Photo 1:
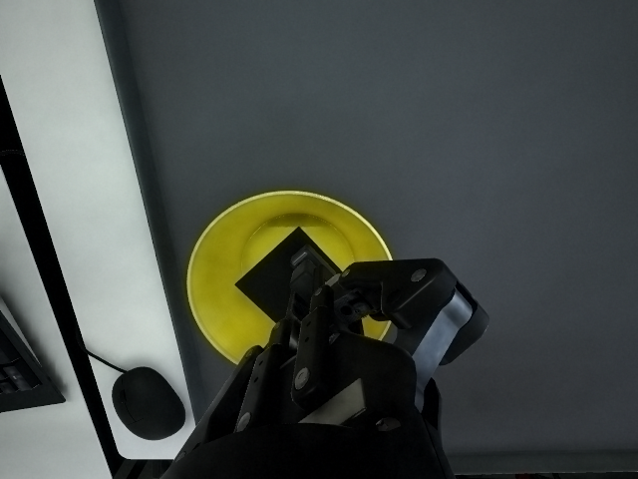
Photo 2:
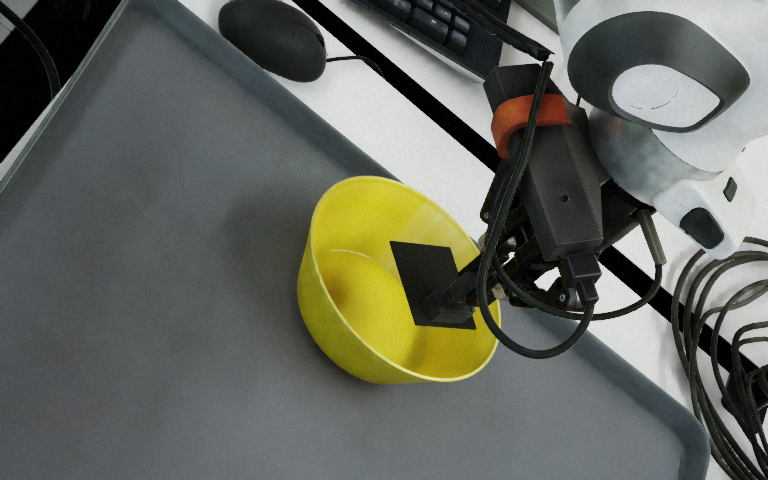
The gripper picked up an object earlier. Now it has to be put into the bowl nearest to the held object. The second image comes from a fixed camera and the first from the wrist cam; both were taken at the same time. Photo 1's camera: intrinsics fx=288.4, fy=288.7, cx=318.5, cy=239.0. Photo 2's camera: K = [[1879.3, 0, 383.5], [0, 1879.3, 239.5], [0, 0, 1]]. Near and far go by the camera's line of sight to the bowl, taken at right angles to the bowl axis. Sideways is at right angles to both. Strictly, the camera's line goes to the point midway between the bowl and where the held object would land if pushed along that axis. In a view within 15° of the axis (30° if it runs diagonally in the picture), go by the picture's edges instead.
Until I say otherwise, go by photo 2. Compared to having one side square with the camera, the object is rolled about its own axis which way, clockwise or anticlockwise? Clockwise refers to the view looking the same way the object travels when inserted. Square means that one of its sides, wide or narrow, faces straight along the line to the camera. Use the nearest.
Clockwise

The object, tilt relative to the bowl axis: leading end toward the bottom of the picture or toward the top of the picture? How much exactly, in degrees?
1° up

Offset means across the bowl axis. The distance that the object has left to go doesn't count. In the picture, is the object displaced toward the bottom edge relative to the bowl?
Yes

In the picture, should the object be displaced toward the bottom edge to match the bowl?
No
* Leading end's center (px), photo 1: x=292, y=282
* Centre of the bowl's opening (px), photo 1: x=291, y=296
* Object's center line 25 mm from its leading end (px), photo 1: x=289, y=297
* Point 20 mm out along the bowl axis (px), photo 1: x=289, y=309
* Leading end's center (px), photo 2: x=432, y=286
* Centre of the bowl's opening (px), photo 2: x=408, y=275
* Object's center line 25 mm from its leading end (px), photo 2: x=452, y=269
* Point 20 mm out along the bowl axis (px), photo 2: x=424, y=262
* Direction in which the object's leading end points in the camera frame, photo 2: [-0.59, 0.50, 0.63]
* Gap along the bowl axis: 9 mm
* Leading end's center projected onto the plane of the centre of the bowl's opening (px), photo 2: x=424, y=291
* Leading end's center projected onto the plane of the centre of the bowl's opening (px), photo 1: x=294, y=277
